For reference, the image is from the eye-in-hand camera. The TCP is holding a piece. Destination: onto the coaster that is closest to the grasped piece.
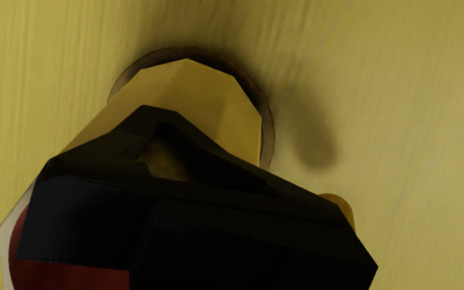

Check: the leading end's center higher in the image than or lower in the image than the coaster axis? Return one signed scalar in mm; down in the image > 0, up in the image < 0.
-5.8
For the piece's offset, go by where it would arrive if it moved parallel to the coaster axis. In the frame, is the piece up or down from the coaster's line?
It's up from the line in the frame.
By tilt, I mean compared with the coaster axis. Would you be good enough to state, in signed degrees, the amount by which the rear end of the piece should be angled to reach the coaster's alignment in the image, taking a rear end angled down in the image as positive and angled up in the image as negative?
-2°
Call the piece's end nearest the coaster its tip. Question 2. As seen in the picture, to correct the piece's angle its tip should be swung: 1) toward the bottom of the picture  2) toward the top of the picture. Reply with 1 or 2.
1
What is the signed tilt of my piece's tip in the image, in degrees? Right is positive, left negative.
-4°
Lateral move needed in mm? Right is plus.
-2.9 mm
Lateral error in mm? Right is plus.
2.9 mm
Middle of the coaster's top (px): (185, 133)
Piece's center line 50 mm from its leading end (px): (162, 184)
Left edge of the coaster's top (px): (103, 126)
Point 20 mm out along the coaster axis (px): (175, 150)
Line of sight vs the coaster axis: 29 degrees
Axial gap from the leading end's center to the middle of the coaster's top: 8.7 mm
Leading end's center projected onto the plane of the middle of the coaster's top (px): (190, 124)
